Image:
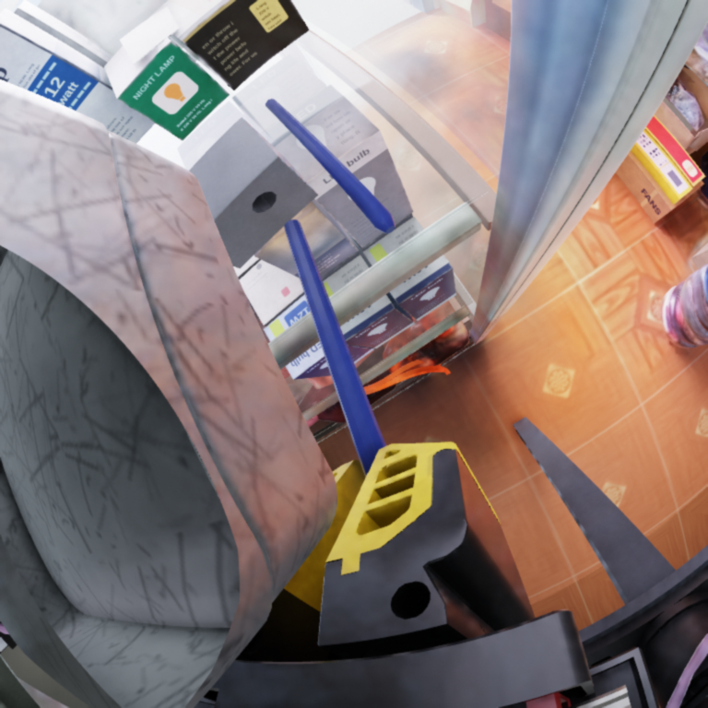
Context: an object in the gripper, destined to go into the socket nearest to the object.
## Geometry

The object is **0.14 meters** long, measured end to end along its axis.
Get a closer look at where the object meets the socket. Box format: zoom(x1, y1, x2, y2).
zoom(220, 150, 350, 280)
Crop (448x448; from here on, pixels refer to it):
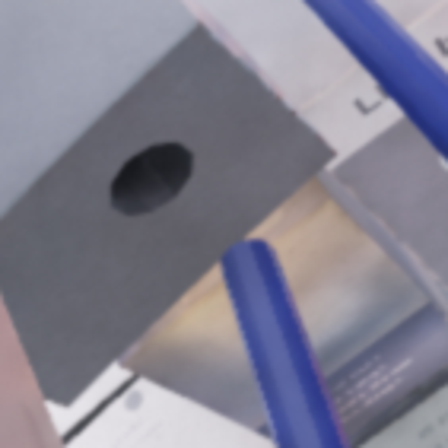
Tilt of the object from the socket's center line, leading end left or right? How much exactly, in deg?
right, 13°
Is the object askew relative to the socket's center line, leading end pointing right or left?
right
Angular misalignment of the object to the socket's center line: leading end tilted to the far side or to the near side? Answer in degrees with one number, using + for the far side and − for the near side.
+13
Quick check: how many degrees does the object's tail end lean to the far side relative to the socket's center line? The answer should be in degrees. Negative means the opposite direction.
-13
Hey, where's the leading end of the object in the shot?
(247, 259)
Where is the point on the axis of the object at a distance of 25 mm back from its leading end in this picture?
(292, 390)
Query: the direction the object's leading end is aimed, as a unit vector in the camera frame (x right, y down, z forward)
[-0.33, -0.86, 0.38]
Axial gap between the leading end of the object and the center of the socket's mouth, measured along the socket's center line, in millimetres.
21.7 mm
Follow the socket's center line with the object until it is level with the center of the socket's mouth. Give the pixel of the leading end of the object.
(174, 166)
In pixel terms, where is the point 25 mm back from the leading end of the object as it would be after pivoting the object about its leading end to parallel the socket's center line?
(344, 386)
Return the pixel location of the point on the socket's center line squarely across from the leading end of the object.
(223, 274)
